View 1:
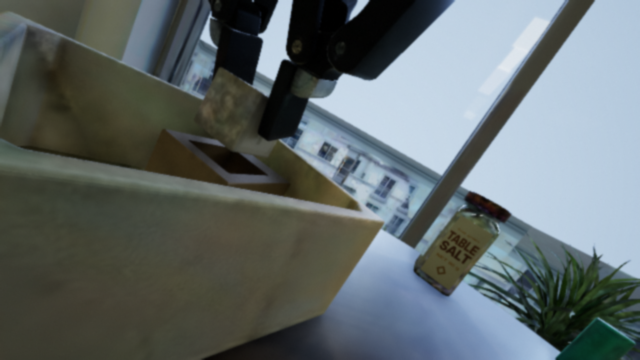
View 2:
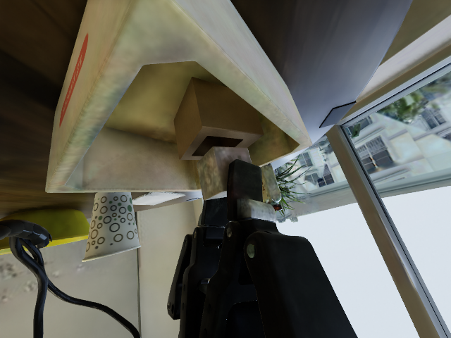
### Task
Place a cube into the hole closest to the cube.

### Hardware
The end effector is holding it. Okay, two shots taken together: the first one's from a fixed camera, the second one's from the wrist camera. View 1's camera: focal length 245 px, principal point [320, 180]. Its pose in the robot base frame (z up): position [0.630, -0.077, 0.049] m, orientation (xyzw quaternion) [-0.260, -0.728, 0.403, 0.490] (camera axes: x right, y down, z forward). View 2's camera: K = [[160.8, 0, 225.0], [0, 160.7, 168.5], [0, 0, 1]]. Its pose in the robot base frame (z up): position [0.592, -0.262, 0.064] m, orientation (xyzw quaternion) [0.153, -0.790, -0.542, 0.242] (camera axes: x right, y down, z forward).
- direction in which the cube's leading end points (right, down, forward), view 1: [-0.53, 0.83, 0.19]
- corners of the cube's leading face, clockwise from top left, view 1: [191, 120], [233, 132], [267, 158], [230, 152]
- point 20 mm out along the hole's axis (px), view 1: [247, 126]
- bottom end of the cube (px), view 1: [232, 141]
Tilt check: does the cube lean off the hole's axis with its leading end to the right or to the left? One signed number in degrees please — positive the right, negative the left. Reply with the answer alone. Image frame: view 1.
-2
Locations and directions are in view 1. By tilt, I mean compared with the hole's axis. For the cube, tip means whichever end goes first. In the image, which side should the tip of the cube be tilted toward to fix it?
Right
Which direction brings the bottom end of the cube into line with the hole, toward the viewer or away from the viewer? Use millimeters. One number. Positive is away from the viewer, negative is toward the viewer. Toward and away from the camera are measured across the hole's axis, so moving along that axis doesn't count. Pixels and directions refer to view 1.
-2
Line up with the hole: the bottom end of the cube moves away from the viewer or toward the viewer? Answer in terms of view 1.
toward
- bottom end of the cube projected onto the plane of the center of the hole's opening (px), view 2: [218, 145]
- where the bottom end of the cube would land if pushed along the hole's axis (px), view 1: [225, 154]
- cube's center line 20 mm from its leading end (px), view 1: [250, 108]
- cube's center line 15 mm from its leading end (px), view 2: [225, 174]
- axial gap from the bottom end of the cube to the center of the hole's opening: 9 mm
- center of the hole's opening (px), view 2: [216, 147]
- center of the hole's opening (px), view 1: [231, 158]
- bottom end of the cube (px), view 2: [221, 155]
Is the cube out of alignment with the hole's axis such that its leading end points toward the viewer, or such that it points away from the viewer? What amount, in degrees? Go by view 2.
2° toward
